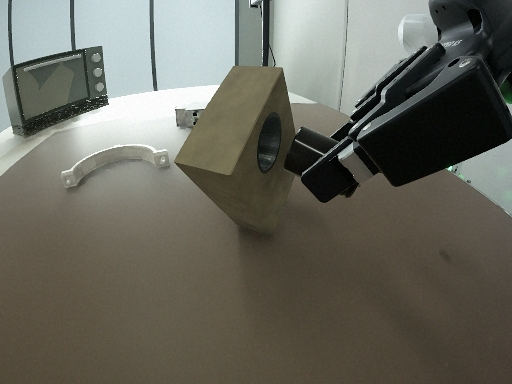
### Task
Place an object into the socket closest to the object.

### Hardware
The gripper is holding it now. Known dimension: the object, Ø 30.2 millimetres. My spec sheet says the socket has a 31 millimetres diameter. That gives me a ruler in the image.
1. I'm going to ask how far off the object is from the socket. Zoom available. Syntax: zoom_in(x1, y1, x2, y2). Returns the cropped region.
zoom_in(220, 80, 330, 190)
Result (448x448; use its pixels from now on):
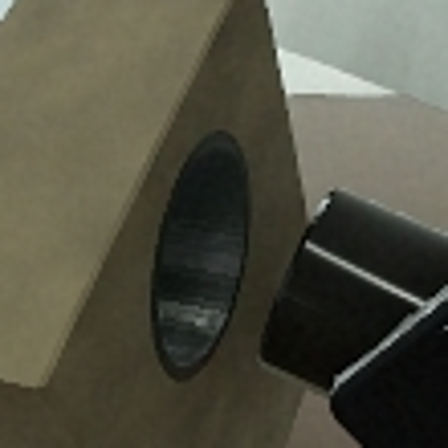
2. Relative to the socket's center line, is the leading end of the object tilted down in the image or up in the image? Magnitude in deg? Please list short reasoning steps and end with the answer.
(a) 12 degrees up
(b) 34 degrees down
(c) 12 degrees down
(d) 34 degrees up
Leading end at (297, 276)
10 mm back along its center line: (357, 303)
If it were straight, that would be at (360, 289)
The difference has a component of 14.2 px down in the image
At about 6.63 px/mm, that's 14.2 / 6.63 = 2.1 mm
Its rear end leans asin(2.1 / 10) = 12° that way, so its leading end points up in the image
Answer: a
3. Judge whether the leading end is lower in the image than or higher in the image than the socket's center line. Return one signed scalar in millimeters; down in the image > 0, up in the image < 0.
0.2
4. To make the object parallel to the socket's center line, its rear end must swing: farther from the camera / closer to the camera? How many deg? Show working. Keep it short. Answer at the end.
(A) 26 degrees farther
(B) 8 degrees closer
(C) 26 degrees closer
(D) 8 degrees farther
If it were straight, the object would be seen about 75° from end-on
It's seen about 83° from end-on
Its rear end leans 83 - 75 = 8° farther from the camera, so its leading end points closer to the camera
Answer: B
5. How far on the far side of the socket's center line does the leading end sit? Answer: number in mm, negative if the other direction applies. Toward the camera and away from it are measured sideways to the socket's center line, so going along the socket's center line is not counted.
18.0
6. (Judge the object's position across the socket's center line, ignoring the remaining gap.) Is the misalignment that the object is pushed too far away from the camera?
Yes
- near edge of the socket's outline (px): (162, 249)
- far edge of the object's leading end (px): (309, 276)
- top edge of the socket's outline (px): (225, 147)
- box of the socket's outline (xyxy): [158, 146, 245, 366]
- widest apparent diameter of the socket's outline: 224 px
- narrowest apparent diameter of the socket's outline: 79 px
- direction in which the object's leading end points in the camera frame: [-0.89, -0.42, 0.19]
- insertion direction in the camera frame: [-0.90, -0.24, 0.36]
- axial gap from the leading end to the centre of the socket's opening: 8.5 mm
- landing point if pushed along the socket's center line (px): (245, 266)
